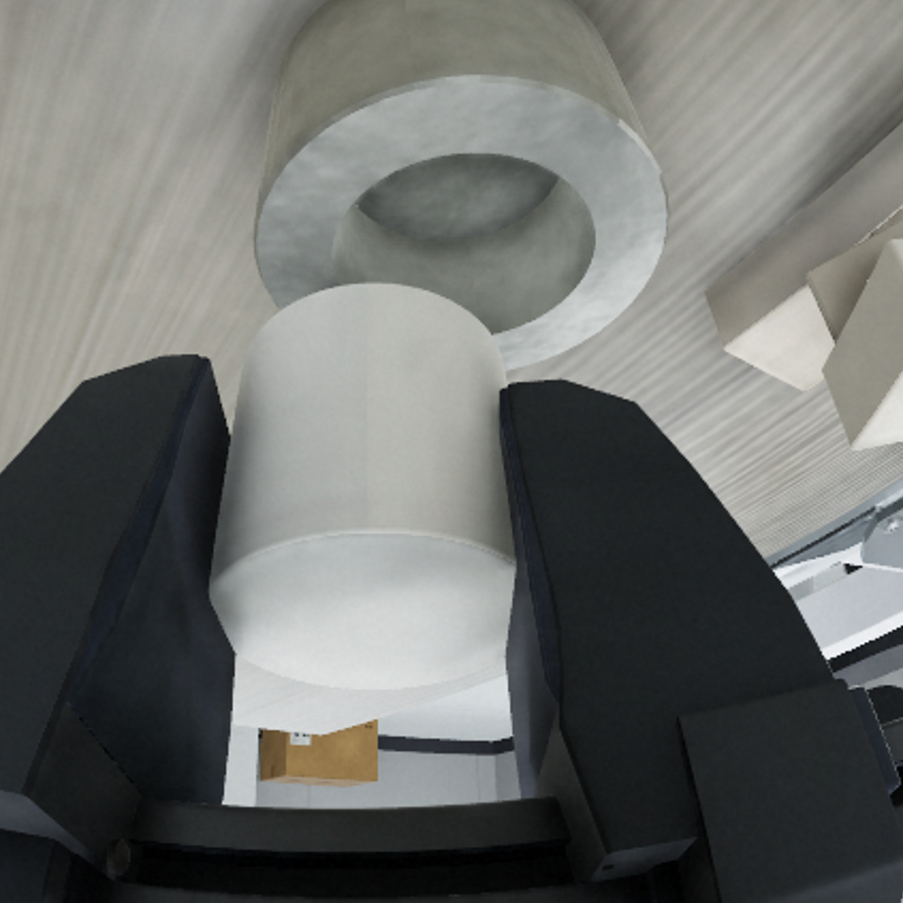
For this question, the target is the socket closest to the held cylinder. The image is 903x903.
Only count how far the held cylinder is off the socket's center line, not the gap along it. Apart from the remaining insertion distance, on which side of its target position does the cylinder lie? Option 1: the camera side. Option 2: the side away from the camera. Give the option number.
2
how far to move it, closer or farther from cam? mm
closer, 7 mm
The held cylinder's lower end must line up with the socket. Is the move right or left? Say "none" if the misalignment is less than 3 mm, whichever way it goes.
Right
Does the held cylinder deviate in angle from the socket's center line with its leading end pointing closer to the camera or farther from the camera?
Farther
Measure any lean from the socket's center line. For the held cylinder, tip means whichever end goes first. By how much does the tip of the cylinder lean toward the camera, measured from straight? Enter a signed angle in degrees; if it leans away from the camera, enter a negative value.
-11°
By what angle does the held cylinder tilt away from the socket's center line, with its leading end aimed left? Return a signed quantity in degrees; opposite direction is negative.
1
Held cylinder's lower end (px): (373, 385)
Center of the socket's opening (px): (465, 257)
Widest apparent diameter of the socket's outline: 264 px
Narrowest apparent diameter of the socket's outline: 184 px
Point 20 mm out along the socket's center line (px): (482, 404)
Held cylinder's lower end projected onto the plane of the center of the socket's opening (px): (372, 300)
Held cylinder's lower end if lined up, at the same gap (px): (475, 343)
